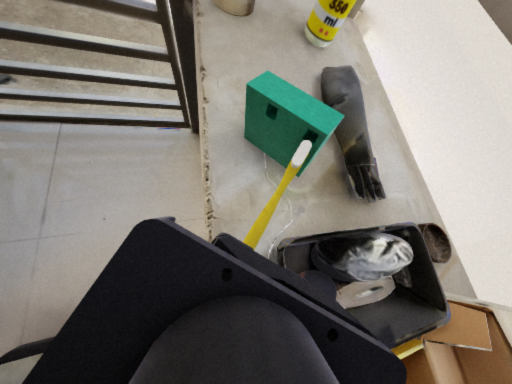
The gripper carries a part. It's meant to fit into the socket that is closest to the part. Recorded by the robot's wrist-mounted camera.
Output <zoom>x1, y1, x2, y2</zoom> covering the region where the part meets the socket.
<zoom>250, 90, 350, 190</zoom>
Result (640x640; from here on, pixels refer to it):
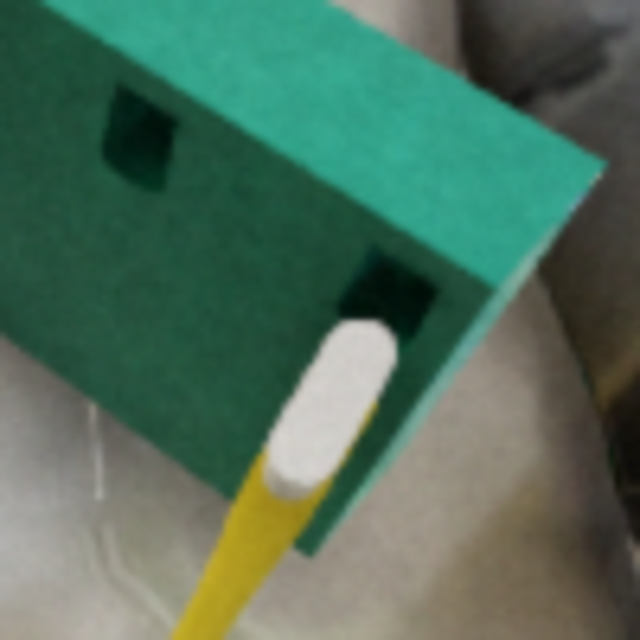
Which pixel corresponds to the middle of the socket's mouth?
(384, 304)
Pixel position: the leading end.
(366, 344)
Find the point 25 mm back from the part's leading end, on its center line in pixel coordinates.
(293, 470)
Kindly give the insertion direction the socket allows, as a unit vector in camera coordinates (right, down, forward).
[0.64, -0.67, 0.38]
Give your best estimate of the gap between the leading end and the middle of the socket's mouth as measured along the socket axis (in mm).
7.6 mm
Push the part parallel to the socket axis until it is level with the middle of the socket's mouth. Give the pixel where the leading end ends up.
(390, 318)
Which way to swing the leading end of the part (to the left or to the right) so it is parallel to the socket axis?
right
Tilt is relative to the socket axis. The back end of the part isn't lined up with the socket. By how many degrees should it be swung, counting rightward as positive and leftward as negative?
-12°
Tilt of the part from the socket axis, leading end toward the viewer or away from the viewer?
toward
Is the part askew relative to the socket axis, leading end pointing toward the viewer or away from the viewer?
toward
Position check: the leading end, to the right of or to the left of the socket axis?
right
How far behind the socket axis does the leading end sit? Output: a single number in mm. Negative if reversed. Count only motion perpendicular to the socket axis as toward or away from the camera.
1.2
